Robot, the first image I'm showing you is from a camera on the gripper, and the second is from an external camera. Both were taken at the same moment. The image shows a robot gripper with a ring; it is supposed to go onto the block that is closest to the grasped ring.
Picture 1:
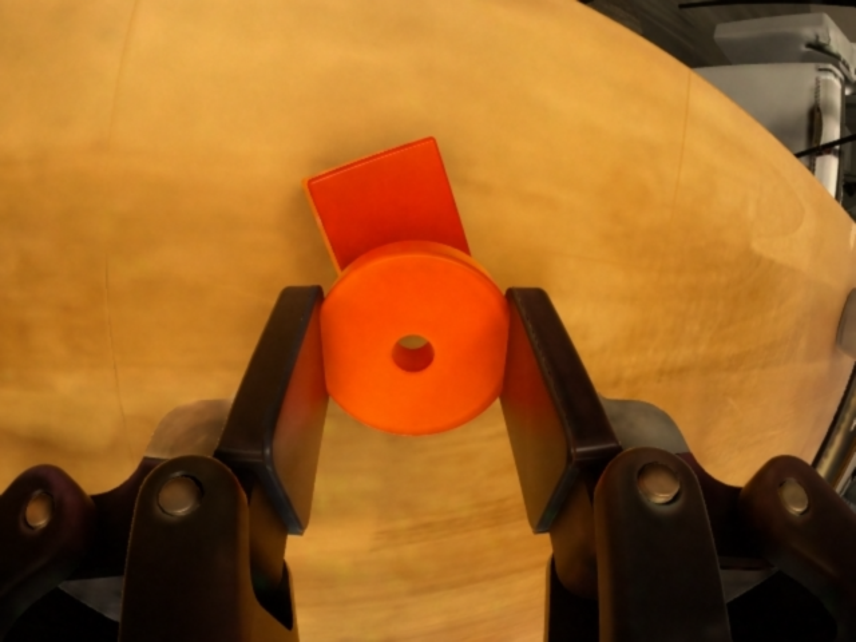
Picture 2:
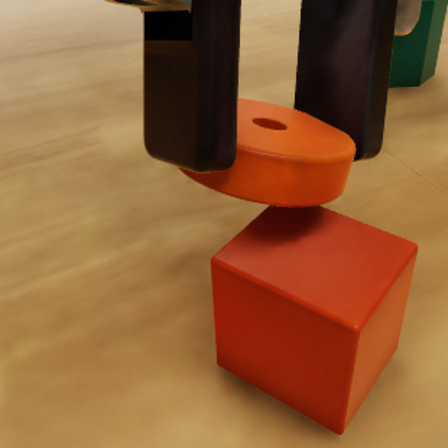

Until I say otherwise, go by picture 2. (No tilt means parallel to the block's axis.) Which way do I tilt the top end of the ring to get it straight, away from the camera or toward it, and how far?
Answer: Toward the camera, 13.0 degrees
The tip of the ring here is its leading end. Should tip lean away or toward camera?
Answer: away
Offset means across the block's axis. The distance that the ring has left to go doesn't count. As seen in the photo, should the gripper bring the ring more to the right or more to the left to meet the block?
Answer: It should bring it more to the right.
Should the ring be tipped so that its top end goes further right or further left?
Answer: left
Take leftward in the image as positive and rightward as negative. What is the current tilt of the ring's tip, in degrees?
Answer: 11.3°
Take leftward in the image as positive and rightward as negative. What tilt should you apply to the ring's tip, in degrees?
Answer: -11.3°
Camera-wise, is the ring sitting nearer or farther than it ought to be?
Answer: farther
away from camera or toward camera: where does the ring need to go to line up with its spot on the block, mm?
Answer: toward camera, 14.1 mm
